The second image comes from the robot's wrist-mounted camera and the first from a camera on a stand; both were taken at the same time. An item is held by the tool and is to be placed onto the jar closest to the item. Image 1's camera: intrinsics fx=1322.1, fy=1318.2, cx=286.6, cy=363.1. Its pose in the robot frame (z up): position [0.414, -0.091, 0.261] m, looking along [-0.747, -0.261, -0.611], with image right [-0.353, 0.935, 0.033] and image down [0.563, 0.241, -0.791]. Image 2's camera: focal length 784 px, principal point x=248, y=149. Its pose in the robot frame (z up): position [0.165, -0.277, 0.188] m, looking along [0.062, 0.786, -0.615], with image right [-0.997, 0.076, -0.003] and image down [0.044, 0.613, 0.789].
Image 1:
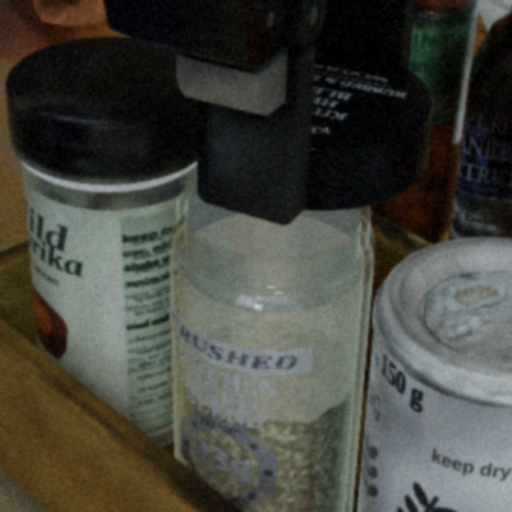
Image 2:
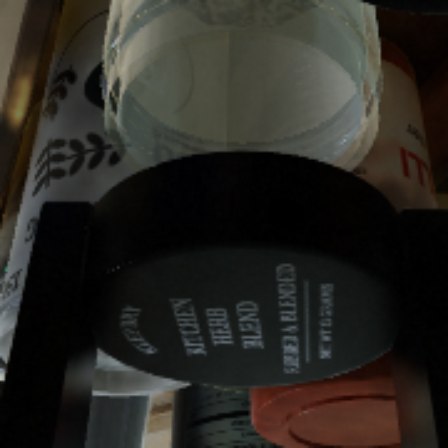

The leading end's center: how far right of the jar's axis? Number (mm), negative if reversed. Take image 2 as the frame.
0.6

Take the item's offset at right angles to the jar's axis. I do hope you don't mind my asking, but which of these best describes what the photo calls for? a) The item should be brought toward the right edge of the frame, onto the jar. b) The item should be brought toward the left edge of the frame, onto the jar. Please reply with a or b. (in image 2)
b

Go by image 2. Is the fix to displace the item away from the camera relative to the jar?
No

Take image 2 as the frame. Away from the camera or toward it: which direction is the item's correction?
Toward the camera.
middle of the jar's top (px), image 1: x=273, y=208
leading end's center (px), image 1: x=313, y=152
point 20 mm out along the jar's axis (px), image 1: x=275, y=128
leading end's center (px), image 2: x=244, y=244
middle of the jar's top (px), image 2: x=241, y=129
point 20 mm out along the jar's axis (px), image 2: x=240, y=235
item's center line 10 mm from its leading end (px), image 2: x=244, y=302
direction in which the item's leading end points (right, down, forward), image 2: [0.00, -0.79, 0.61]
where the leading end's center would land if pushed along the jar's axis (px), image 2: x=245, y=162
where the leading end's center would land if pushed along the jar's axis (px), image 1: x=310, y=216

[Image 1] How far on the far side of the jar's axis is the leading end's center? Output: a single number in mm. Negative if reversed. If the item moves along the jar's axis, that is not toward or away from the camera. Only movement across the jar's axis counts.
-3.0
